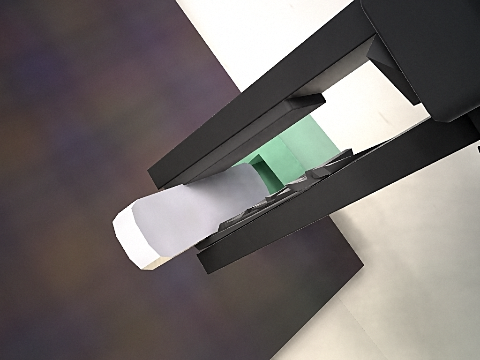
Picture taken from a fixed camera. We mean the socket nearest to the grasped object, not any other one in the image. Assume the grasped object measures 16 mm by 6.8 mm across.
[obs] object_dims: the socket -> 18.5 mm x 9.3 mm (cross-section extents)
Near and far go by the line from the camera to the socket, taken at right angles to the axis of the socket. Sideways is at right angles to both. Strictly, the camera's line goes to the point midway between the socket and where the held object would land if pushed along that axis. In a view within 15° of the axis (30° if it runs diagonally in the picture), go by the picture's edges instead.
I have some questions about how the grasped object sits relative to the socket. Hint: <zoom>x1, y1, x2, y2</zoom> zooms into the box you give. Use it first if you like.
<zoom>150, 100, 340, 290</zoom>
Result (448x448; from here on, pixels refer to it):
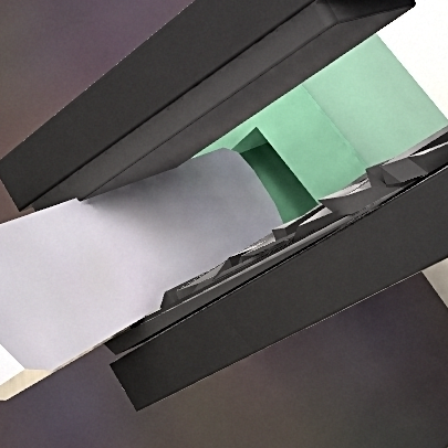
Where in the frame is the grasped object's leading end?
(247, 198)
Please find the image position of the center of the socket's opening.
(272, 188)
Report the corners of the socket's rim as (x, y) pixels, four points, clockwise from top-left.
(217, 161), (256, 126), (328, 217), (288, 250)
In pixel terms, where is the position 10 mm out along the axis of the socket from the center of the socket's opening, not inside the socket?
(246, 201)
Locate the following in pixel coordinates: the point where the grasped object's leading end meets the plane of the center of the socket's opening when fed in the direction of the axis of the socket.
(269, 187)
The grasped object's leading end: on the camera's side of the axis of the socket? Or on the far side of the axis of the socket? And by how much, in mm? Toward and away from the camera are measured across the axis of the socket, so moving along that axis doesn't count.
far side, 0.4 mm
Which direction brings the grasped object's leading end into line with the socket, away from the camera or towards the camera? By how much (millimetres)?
towards, 0.4 mm
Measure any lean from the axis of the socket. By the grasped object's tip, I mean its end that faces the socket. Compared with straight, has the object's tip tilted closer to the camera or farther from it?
Farther from the camera.
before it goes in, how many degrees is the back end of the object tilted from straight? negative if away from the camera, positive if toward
+2.7°
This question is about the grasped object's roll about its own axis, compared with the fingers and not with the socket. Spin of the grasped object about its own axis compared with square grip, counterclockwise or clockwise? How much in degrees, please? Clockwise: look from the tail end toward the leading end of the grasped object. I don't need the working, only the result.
counterclockwise, 1.6°
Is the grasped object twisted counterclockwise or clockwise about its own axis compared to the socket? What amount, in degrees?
clockwise, 6.7°
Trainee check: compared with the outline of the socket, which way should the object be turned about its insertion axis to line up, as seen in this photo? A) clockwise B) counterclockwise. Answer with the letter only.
B
